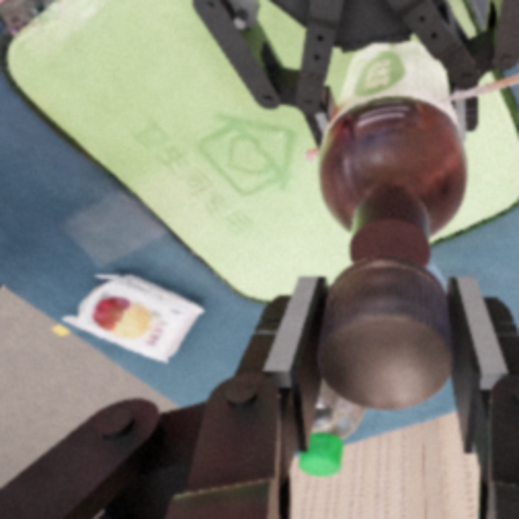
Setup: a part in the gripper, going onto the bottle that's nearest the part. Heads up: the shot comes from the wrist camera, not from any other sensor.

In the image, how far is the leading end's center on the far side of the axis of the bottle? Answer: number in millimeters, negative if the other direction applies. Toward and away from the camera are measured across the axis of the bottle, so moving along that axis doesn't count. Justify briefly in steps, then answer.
Leading end at (386, 304), bottle at (389, 253)
Gap along the axis ≈ 30.8 mm
Pushed straight on, it lands at (389, 236)
Its miss has a component of 16.3 px toward the camera
Scale that way ≈ 2.34 px/mm
Offset = 16.3 / 2.34 = 7.0 mm
Final answer: -7.0
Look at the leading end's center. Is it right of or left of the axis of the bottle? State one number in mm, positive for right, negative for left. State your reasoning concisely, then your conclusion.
Leading end at (386, 304), bottle at (389, 253)
Gap along the axis ≈ 30.8 mm
Pushed straight on, it lands at (389, 236)
Its miss has a component of 0.7 px left
Scale that way ≈ 2.99 px/mm
Offset = 0.7 / 2.99 = 0.2 mm
Final answer: -0.2
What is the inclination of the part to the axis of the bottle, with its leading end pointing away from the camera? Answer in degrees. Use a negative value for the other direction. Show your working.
Leading end at (386, 304)
20 mm back along its center line: (385, 358)
If it were straight, that would be at (384, 365)
The difference has a component of 6.3 px toward the camera
At about 2.64 px/mm, that's 6.3 / 2.64 = 2.4 mm
Its rear end leans asin(2.4 / 20) = 7° that way, so its leading end points away from the camera
Final answer: 7
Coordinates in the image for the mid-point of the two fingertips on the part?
(387, 319)
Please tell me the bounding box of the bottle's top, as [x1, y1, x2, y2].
[348, 219, 430, 283]
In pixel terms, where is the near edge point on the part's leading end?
(388, 254)
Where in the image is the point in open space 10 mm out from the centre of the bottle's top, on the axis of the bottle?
(388, 272)
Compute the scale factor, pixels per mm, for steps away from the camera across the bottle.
2.3
